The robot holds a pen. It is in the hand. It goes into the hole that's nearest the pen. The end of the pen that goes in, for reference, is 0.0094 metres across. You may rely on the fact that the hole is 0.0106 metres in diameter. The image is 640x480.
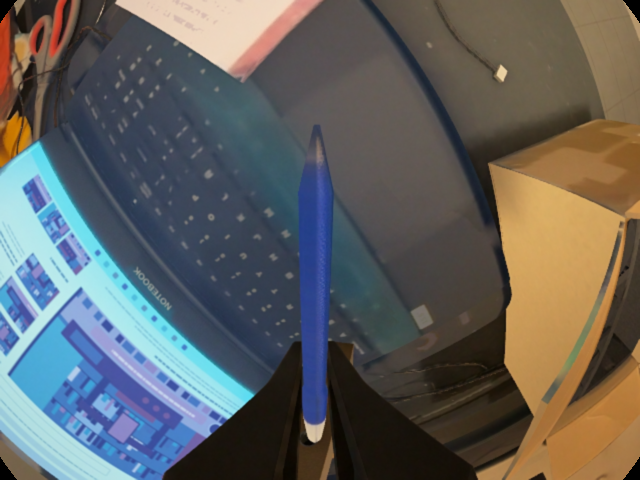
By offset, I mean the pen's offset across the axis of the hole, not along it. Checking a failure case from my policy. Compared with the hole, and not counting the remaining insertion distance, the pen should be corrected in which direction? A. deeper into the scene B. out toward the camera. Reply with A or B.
A

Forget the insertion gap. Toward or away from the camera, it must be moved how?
Away from the camera

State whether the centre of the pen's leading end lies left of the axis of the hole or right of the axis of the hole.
right

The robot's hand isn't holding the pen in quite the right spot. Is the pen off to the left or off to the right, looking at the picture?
It's off to the right.

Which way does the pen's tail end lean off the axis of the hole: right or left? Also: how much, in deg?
right, 4°

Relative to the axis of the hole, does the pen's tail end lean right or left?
right

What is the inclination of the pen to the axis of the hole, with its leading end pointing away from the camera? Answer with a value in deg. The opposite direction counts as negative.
1
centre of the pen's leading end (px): (314, 440)
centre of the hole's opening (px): (308, 438)
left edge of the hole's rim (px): (300, 439)
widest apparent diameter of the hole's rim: 17 px
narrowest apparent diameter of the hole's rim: 14 px
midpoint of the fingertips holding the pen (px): (314, 351)
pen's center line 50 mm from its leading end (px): (314, 401)
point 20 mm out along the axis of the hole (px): (305, 425)
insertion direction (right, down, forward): [0.05, 0.91, 0.40]
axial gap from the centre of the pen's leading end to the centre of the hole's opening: 0.3 mm
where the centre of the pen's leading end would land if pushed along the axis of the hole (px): (314, 440)
